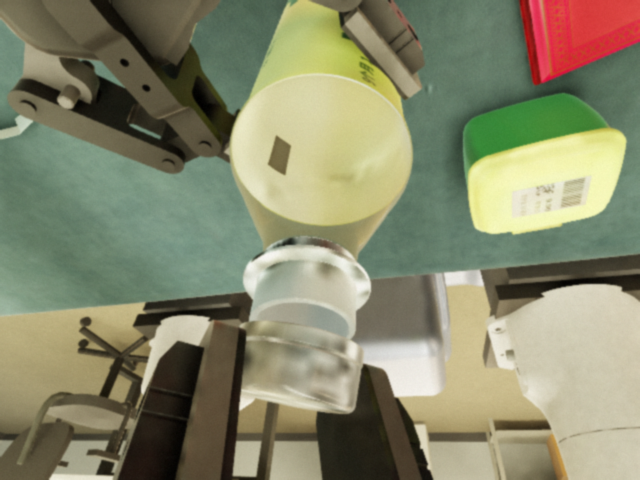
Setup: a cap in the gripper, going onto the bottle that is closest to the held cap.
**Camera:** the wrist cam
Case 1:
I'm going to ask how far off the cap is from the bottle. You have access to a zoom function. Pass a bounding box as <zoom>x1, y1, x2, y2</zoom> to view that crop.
<zoom>210, 210, 400, 400</zoom>
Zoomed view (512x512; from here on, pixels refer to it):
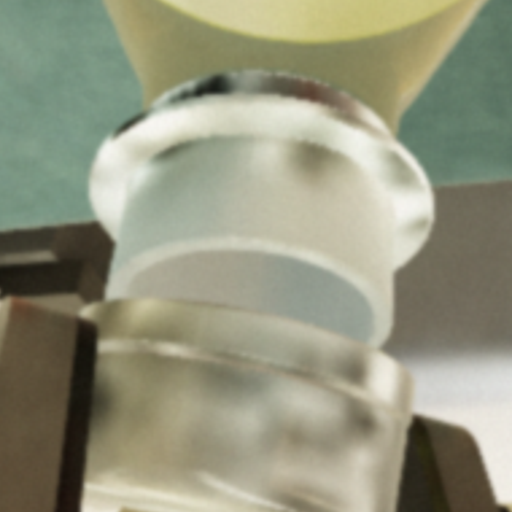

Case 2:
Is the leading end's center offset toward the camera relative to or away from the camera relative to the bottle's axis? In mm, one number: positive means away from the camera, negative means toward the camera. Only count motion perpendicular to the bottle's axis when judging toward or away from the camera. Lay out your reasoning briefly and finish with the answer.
Leading end at (245, 354), bottle at (248, 319)
Gap along the axis ≈ 4.0 mm
Pushed straight on, it lands at (249, 309)
Its miss has a component of 9.7 px toward the camera
Scale that way ≈ 5.48 px/mm
Offset = 9.7 / 5.48 = 1.8 mm
Answer: -1.8

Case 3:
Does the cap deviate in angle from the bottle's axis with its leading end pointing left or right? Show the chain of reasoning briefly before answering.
Leading end at (245, 354)
10 mm back along its center line: (219, 482)
If it were straight, that would be at (232, 478)
The difference has a component of 12.8 px left
At about 13.11 px/mm, that's 12.8 / 13.11 = 1.0 mm
Its back end leans asin(1.0 / 10) = 6° that way, so its leading end points right
Answer: right

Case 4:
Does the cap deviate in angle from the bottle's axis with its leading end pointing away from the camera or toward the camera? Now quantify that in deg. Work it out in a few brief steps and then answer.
If it were straight, the cap would be seen about 65° from end-on
It's seen about 77° from end-on
Its back end leans 77 - 65 = 12° away from the camera, so its leading end points toward the camera
Answer: toward, 12°
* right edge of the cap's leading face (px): (413, 387)
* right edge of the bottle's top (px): (392, 333)
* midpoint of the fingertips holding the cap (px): (203, 502)
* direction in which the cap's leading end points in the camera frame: [0.18, -0.86, 0.48]
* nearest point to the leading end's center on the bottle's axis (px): (243, 363)
